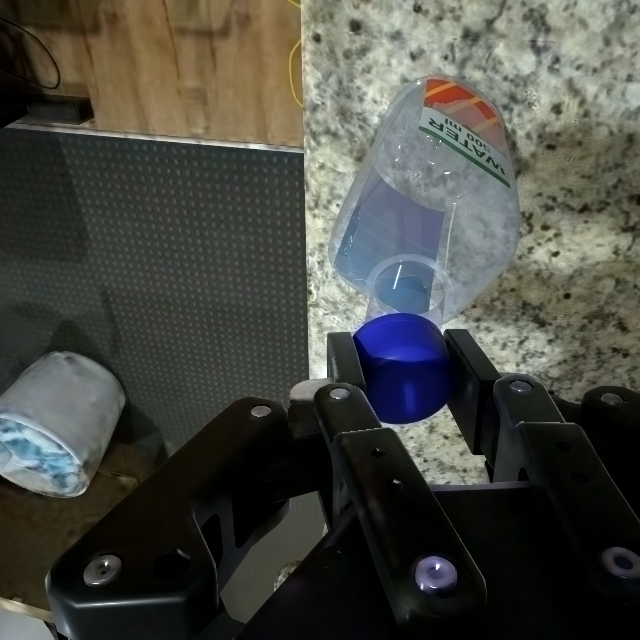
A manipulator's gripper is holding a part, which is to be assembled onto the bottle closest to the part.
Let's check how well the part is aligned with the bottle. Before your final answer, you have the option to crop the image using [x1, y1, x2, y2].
[320, 250, 480, 410]
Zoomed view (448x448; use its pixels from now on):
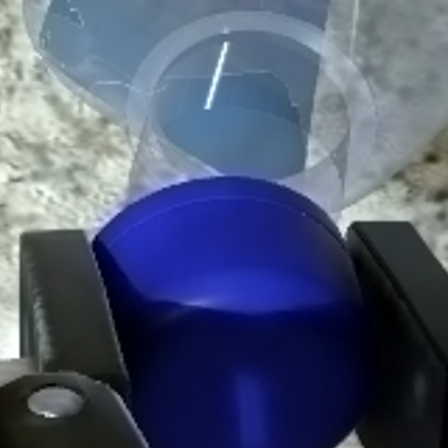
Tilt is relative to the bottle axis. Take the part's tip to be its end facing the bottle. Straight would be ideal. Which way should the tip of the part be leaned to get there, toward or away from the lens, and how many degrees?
Toward the lens, 4°
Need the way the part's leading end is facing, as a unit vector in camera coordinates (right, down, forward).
[-0.04, -0.59, 0.80]
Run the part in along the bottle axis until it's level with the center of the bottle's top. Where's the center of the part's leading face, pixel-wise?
(223, 216)
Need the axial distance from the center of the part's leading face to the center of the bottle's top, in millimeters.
12 mm
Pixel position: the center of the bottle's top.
(232, 195)
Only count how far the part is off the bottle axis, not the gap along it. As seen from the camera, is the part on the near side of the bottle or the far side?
far
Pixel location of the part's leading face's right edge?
(346, 288)
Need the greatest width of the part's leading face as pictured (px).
279 px
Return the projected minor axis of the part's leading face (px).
208 px
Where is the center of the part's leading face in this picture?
(210, 285)
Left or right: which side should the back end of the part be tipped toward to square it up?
Left
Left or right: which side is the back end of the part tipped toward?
Right
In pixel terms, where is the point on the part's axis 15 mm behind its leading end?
(232, 377)
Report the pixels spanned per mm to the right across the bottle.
8.7
